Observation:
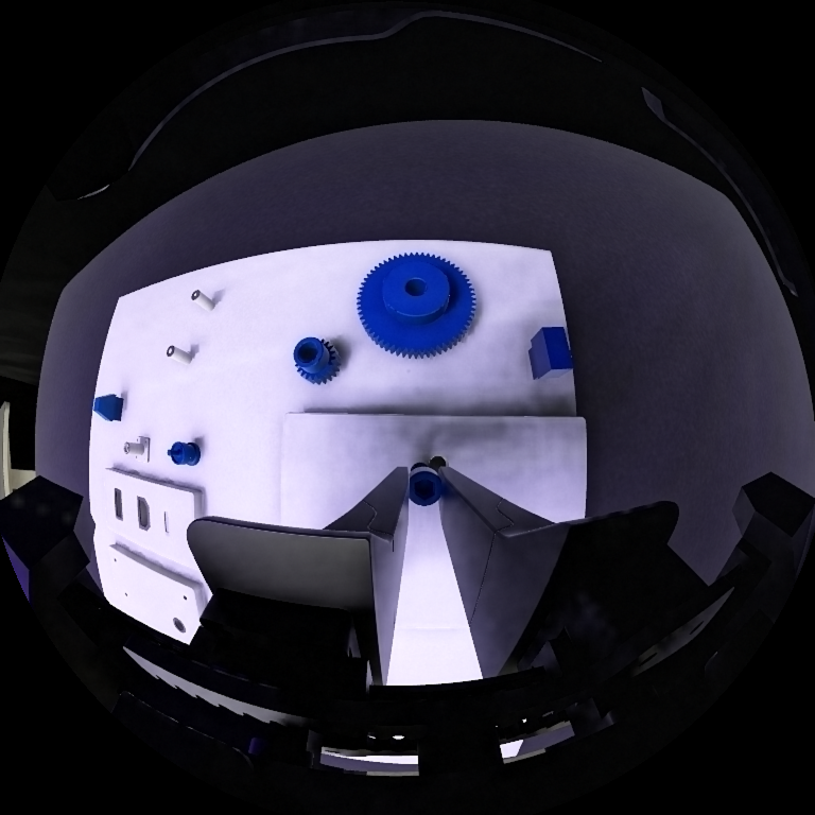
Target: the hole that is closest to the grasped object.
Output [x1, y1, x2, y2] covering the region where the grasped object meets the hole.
[350, 390, 460, 500]
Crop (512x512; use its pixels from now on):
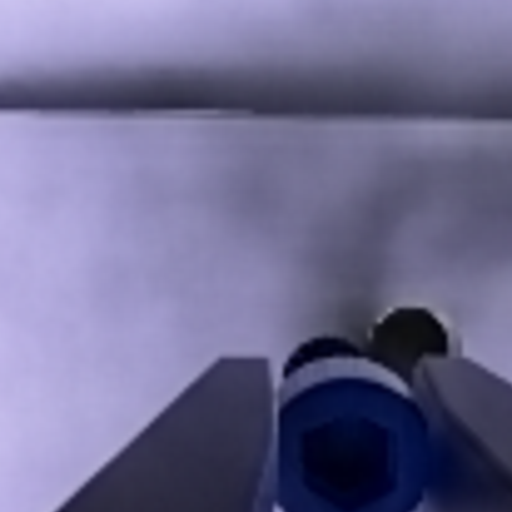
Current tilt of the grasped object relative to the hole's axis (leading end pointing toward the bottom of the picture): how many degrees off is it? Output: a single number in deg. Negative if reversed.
-9
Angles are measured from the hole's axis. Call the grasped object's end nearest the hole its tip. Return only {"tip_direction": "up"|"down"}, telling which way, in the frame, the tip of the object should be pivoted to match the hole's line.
{"tip_direction": "down"}
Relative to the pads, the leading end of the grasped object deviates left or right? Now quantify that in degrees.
1° right
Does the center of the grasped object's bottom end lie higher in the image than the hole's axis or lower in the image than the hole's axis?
lower
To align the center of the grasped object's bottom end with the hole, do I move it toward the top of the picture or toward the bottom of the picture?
up
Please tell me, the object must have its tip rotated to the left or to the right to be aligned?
To the right.
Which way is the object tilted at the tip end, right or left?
Left
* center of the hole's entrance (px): (414, 353)
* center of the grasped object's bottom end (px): (326, 378)
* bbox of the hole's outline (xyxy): [366, 306, 461, 400]
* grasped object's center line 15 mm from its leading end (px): (336, 417)
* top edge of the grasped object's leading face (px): (326, 334)
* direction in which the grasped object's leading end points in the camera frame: [-0.01, 0.00, 1.00]
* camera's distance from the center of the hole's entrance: 13.1 cm
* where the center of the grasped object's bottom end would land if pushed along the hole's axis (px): (326, 377)
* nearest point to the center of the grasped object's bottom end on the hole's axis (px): (415, 354)
